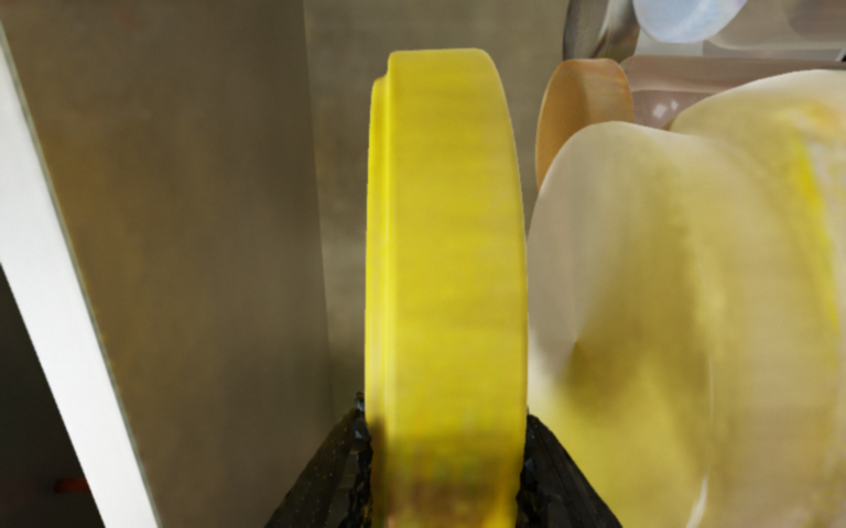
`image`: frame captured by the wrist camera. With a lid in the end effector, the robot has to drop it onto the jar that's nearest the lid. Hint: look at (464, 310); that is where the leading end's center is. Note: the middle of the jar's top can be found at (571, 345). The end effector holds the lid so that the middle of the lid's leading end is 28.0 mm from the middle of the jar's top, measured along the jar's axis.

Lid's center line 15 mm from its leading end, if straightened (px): (403, 311)
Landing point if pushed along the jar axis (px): (576, 308)
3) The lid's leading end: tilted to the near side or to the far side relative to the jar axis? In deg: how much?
Near side, 0.5°
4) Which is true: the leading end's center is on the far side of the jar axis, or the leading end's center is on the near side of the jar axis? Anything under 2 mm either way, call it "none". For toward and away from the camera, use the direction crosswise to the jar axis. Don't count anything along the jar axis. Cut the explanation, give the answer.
Near side
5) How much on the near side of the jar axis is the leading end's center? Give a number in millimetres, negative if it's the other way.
5
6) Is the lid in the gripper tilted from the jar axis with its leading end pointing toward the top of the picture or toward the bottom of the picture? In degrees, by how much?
Down, 0.9°
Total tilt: 1.0°
